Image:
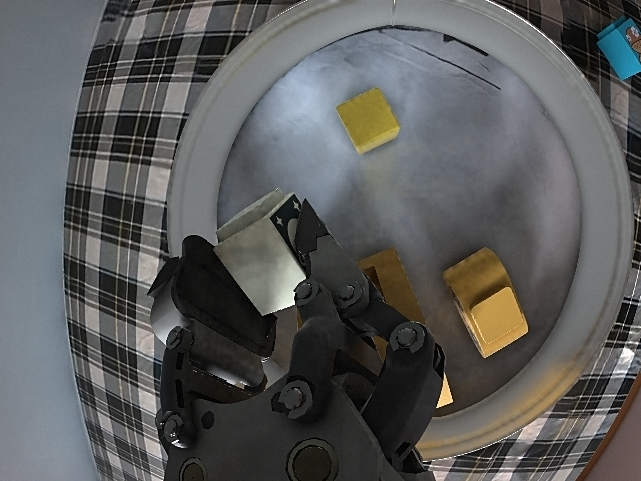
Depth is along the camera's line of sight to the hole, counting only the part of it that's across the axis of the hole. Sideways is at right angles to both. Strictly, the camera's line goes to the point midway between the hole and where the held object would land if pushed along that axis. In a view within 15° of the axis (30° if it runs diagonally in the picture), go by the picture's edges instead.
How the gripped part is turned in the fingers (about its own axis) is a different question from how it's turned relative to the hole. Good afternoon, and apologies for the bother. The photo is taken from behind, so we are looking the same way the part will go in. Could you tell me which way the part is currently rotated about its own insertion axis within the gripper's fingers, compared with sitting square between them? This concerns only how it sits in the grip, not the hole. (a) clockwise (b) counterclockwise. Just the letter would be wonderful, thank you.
a
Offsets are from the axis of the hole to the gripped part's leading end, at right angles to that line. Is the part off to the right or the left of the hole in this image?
The left
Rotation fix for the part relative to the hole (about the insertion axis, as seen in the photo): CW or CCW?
CCW
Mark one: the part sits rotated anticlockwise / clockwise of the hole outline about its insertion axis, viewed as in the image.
clockwise
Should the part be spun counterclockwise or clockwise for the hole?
Counterclockwise
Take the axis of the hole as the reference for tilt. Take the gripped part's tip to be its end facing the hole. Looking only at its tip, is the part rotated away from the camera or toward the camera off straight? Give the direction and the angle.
Toward the camera, 19.0°
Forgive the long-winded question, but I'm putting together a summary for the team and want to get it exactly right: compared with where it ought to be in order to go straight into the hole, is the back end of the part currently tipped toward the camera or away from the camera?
Away
